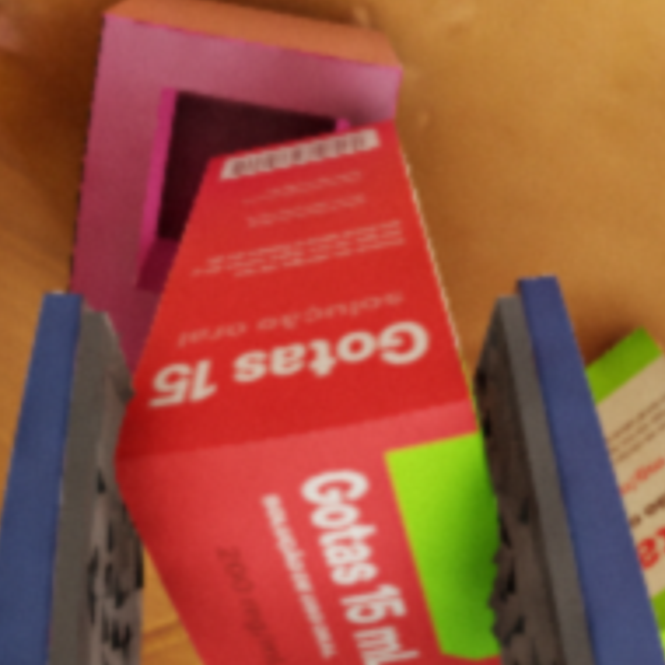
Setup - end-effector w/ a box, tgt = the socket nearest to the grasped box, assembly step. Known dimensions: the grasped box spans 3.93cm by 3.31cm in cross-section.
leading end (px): (325, 238)
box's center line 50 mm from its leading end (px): (329, 387)
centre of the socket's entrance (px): (238, 208)

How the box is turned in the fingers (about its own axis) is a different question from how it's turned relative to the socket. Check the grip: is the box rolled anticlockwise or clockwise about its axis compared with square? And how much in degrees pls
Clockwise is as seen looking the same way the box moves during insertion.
anticlockwise, 11°

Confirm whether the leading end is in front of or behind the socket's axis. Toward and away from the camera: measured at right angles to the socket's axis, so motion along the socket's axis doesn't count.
behind

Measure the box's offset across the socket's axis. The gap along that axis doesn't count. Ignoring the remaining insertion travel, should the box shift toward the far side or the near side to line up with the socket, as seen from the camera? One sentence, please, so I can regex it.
It should shift toward the near side.
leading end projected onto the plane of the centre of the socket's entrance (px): (325, 235)
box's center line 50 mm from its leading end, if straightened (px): (335, 378)

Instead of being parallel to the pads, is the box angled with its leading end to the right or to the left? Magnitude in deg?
right, 2°
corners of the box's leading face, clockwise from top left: (209, 157), (393, 117), (436, 310), (264, 345)

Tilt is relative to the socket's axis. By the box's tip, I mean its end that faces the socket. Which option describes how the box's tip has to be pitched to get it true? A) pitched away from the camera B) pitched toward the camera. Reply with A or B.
A

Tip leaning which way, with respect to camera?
Toward the camera.
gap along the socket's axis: 1.5 mm

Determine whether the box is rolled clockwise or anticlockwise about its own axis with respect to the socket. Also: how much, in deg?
anticlockwise, 23°

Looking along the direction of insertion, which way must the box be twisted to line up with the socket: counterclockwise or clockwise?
clockwise
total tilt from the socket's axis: 2°
